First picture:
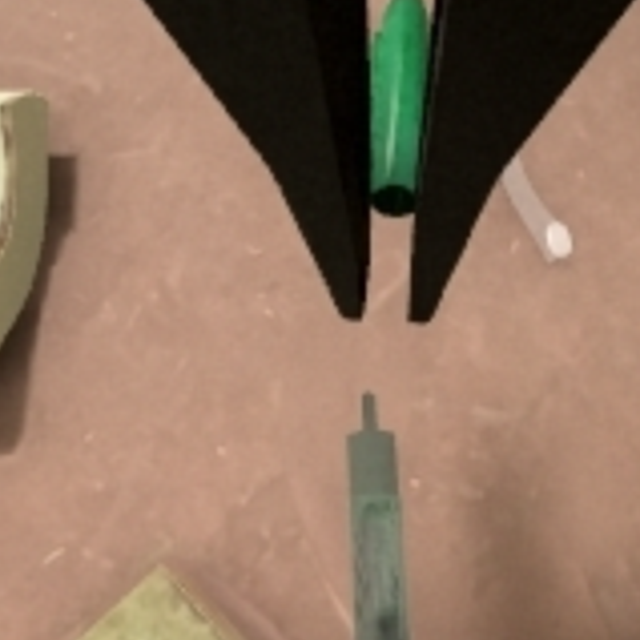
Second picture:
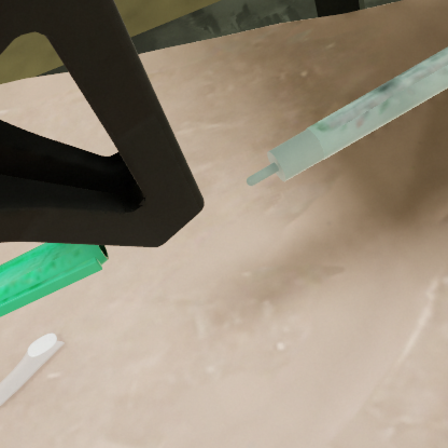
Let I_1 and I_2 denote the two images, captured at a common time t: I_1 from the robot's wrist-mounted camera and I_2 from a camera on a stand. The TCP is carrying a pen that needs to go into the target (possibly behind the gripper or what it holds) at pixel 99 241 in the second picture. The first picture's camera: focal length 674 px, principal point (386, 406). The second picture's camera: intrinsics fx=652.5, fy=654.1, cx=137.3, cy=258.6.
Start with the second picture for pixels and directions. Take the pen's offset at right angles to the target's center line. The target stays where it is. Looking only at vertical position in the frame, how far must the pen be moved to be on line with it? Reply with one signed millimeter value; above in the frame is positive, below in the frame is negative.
+3 mm
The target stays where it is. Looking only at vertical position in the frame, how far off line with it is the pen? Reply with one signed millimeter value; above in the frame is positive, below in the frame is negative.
-3 mm
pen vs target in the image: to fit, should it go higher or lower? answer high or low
high
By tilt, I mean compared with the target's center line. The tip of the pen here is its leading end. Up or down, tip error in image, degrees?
Down 4°
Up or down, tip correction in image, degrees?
Up 4°
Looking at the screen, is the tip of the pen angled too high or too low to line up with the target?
Too low
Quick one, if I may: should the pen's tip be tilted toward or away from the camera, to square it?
Away
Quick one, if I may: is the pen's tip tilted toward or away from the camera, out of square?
Toward
